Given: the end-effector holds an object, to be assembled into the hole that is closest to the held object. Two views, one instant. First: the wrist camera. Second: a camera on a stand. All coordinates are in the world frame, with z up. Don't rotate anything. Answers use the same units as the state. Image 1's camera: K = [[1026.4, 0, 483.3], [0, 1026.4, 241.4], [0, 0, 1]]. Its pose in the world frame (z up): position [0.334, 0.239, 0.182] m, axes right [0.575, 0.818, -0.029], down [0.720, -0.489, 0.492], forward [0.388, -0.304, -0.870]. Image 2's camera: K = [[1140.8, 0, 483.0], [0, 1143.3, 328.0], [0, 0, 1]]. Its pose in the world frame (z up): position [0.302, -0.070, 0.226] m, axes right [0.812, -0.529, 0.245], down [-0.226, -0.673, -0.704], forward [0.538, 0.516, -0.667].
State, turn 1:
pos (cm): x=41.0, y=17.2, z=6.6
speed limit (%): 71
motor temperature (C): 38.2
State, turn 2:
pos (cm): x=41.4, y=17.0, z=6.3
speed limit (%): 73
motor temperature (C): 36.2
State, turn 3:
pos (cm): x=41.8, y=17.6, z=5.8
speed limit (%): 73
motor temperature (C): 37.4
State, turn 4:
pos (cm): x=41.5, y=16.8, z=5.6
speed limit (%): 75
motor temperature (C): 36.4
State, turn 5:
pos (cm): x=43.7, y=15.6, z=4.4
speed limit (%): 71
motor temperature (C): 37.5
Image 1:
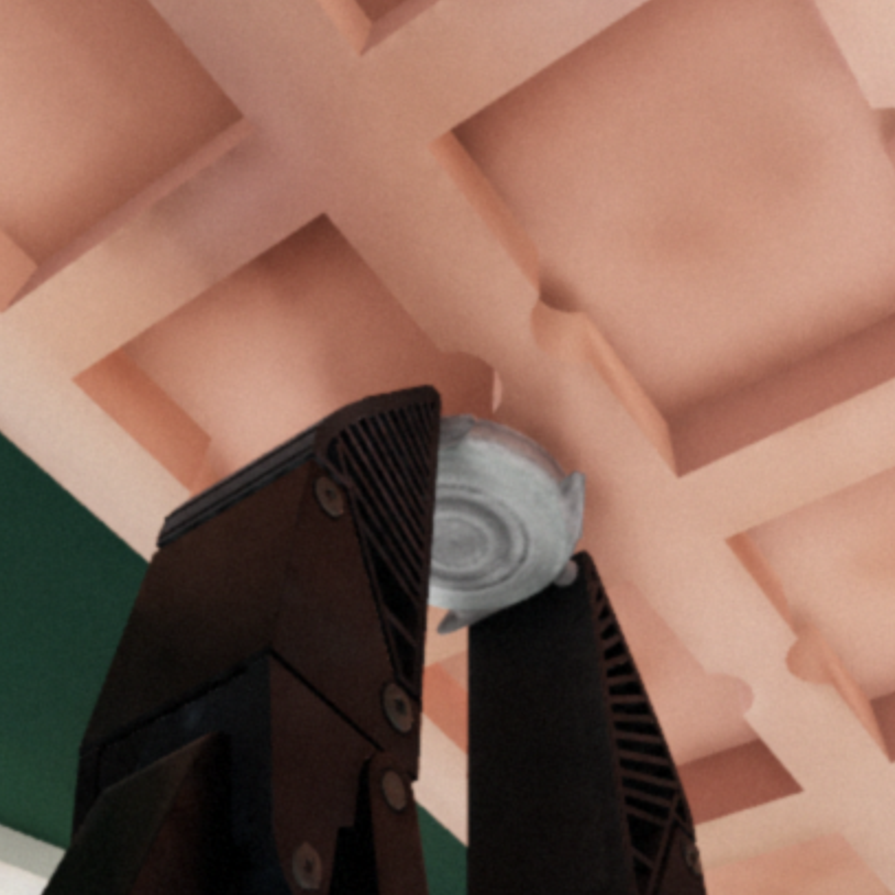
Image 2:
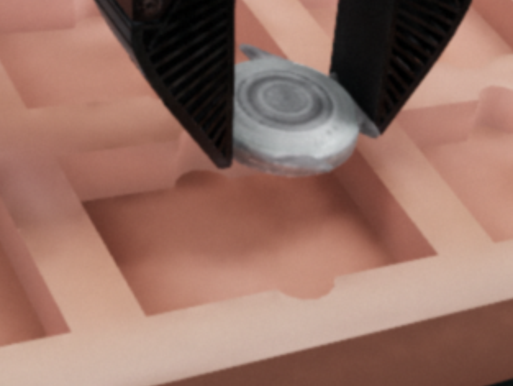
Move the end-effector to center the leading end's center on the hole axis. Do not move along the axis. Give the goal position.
x=42.1, y=13.8, z=4.4
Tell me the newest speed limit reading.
71%
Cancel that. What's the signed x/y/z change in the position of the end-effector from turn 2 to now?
x=2.3, y=-1.4, z=-1.9
